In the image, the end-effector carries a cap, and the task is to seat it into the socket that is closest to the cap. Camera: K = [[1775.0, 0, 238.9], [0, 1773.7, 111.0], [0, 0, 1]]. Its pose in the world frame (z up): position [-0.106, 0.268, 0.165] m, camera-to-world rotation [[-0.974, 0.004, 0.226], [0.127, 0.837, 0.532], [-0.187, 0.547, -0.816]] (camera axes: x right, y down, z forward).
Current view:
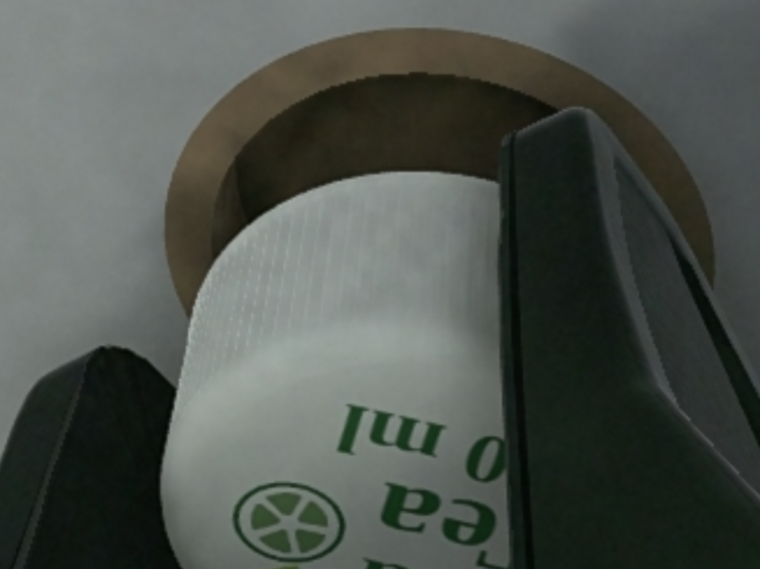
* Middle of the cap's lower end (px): (422, 362)
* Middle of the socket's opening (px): (431, 263)
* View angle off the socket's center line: 38.6°
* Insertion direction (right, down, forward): [0.19, -0.55, 0.82]
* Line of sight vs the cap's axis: 41.0°
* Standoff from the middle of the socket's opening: 10 mm
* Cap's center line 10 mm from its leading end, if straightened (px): (405, 472)
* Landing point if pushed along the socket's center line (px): (438, 263)
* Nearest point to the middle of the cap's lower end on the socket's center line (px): (415, 362)

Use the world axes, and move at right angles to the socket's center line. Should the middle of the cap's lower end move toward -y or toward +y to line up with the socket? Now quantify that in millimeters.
0 mm

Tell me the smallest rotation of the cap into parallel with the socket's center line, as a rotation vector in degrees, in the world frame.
[0, 4, 0]

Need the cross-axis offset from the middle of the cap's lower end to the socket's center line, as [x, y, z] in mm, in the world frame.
[0.5, 0.0, 0.0]

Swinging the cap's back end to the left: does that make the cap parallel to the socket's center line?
Yes

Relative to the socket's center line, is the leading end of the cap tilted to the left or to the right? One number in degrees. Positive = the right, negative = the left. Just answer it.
-3.5

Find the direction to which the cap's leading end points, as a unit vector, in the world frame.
[0.06, 0.00, -1.00]
